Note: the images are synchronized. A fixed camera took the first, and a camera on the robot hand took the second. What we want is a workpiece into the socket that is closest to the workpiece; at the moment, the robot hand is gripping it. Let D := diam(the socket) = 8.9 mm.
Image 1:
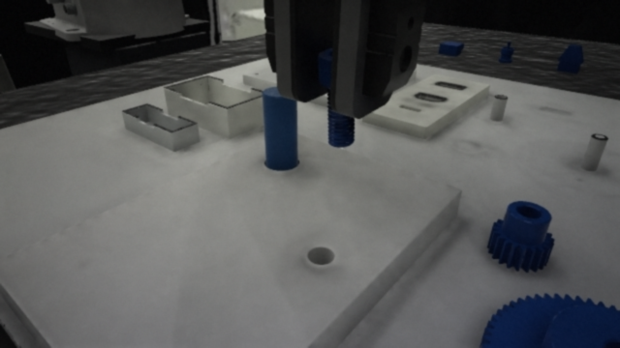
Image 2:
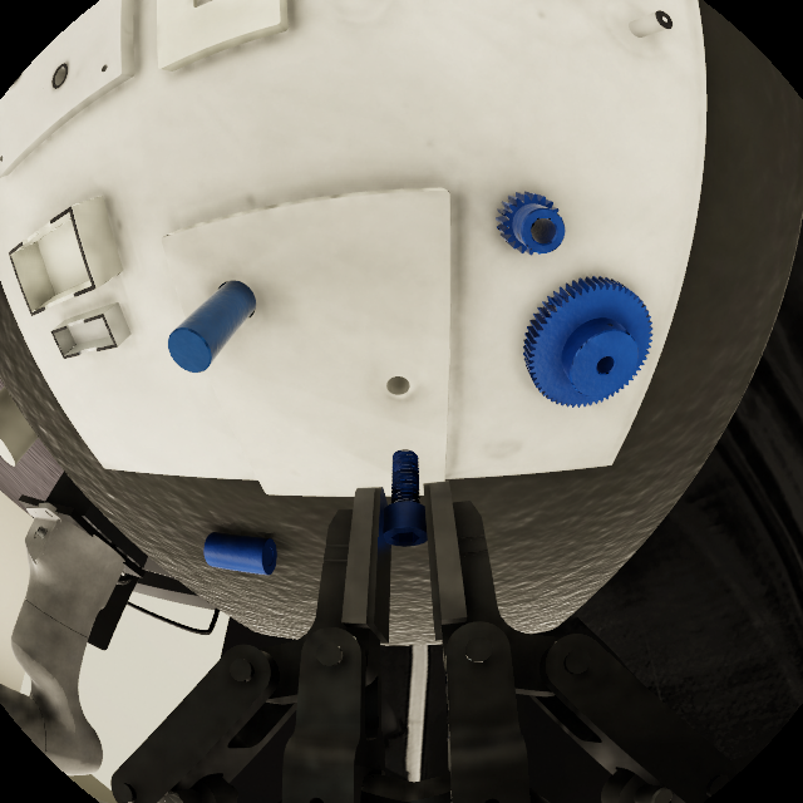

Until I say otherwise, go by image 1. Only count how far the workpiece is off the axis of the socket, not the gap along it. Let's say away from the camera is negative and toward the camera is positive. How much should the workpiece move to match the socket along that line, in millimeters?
+1.9 mm
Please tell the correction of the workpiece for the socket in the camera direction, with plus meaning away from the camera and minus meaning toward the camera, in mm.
-1.9 mm
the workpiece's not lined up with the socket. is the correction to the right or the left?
to the left
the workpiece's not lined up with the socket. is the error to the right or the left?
to the right
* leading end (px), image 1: [341, 142]
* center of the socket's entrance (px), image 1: [321, 255]
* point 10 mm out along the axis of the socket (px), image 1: [321, 231]
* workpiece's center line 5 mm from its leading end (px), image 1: [341, 126]
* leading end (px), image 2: [405, 457]
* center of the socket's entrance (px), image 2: [398, 386]
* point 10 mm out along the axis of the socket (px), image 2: [397, 401]
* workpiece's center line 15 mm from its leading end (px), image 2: [405, 500]
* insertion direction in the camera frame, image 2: [0.01, -0.63, 0.78]
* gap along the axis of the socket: 42.0 mm
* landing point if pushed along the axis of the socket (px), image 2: [405, 376]
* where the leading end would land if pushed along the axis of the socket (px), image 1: [336, 252]
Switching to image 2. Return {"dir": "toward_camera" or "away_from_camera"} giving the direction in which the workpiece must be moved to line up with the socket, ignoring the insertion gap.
{"dir": "away_from_camera"}
